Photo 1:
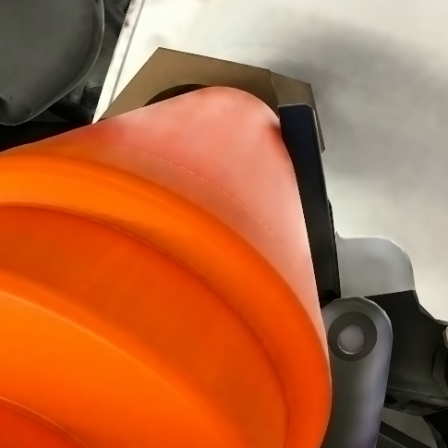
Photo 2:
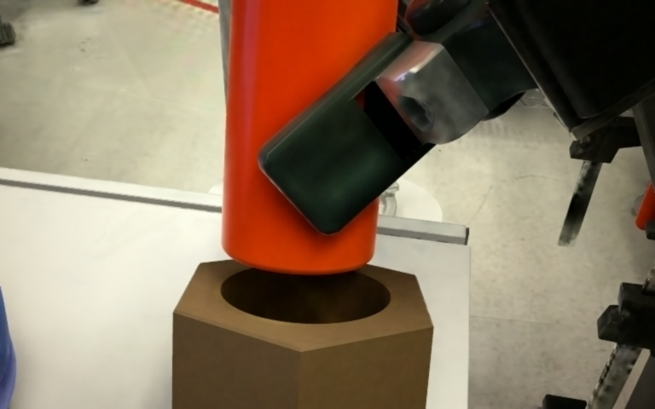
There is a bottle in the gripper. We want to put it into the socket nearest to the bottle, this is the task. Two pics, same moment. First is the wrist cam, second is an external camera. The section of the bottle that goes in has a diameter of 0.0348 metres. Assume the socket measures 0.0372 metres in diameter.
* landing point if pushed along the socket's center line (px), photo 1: (222, 151)
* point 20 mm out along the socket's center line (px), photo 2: (310, 202)
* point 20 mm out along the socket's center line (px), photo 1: (177, 169)
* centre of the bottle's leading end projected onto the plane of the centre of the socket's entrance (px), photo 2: (296, 278)
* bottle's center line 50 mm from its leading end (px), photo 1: (179, 225)

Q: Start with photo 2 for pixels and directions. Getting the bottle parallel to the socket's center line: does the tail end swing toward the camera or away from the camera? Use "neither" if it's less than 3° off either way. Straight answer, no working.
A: neither

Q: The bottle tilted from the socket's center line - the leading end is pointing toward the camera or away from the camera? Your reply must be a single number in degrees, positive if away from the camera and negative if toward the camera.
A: 0
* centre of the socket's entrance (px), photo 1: (193, 153)
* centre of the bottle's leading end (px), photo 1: (220, 155)

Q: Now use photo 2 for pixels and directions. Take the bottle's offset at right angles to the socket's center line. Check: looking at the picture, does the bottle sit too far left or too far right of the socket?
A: Too far left

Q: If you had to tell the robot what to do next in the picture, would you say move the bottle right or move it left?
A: I'd say move it right.
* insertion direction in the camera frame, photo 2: [-0.06, 0.97, 0.24]
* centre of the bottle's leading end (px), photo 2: (297, 251)

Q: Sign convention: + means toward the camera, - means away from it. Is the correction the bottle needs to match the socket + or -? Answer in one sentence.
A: The correction is +.

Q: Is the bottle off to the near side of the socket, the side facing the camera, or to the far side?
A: far
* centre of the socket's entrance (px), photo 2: (306, 290)
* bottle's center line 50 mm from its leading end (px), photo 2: (313, 26)
